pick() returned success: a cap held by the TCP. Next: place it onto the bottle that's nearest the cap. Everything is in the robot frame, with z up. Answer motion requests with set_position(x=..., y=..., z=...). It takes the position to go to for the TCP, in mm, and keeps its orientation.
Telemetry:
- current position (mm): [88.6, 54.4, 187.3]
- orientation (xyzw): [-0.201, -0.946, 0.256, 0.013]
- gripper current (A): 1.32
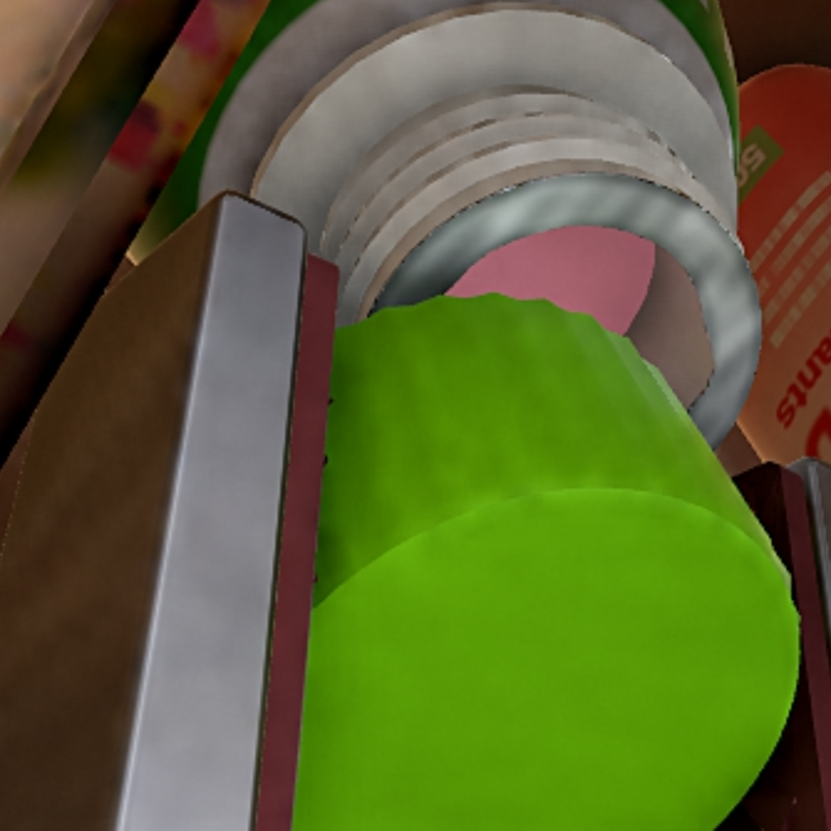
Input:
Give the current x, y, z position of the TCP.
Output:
[88.6, 54.4, 187.3]

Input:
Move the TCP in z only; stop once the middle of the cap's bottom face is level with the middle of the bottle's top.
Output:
set_position(x=88.6, y=54.4, z=183.9)

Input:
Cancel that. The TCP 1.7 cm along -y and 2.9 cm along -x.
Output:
set_position(x=59.6, y=37.4, z=187.3)
